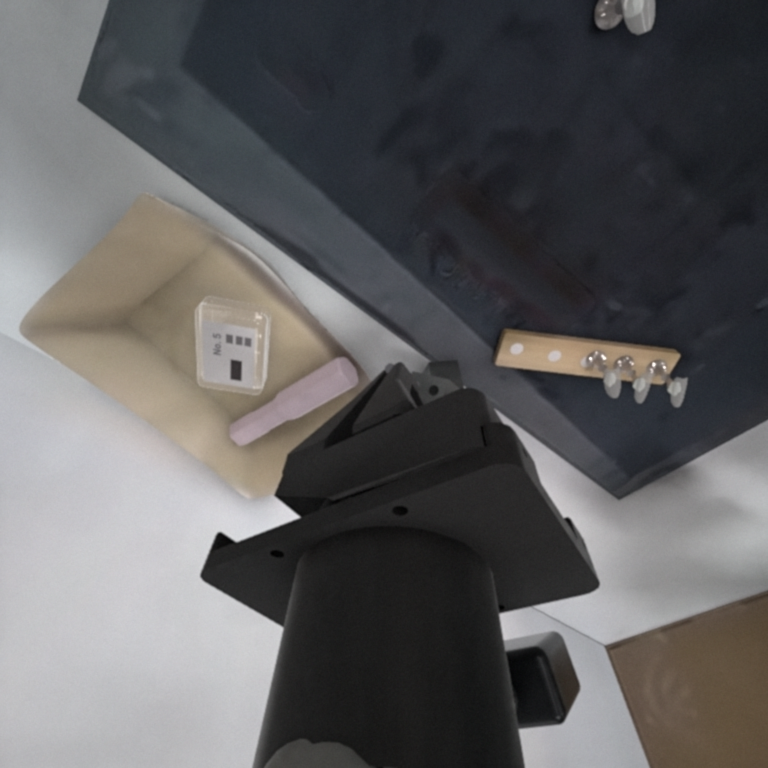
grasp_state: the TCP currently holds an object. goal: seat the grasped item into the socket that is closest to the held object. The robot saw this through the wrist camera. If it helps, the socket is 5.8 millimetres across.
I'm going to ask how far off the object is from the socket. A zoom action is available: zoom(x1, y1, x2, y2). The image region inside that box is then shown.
zoom(360, 330, 460, 430)
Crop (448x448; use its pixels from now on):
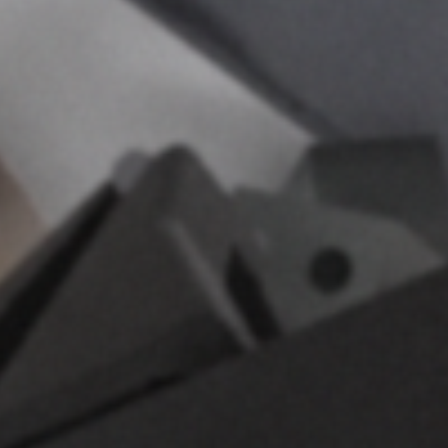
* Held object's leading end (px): (246, 249)
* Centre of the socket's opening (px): (329, 270)
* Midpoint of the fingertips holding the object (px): (177, 201)
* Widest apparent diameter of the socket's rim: 49 px
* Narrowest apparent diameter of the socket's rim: 45 px
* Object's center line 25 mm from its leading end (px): (138, 176)
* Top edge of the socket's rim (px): (329, 246)
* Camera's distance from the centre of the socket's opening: 22.2 cm
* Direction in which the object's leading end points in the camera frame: [0.51, 0.31, 0.80]
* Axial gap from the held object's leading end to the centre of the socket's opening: 10 mm
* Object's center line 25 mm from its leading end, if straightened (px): (158, 189)
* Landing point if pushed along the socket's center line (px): (278, 270)
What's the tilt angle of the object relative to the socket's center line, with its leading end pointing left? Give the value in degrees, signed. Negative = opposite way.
-5
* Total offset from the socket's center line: 7 mm
